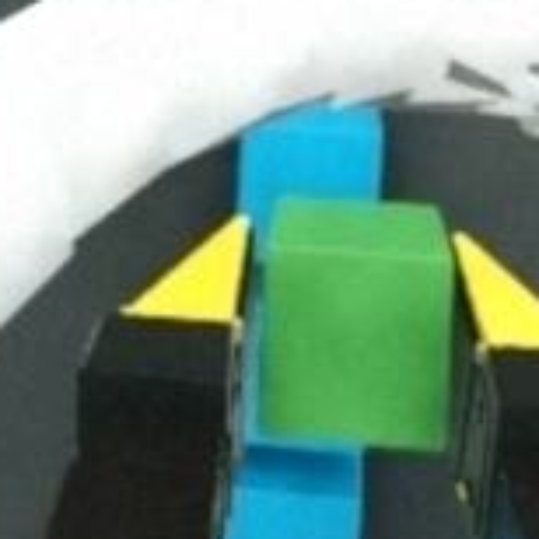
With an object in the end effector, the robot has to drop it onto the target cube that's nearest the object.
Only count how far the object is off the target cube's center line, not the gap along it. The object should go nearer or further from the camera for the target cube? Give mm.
Nearer, 6 mm.
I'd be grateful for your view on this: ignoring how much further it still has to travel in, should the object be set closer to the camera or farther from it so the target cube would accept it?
closer
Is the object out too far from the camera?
Yes
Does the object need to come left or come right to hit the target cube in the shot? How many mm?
Left, 10 mm
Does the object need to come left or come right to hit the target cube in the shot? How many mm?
Left, 10 mm
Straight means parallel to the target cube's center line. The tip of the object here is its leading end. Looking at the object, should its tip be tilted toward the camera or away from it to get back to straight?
toward
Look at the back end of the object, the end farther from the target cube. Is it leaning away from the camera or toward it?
Toward it
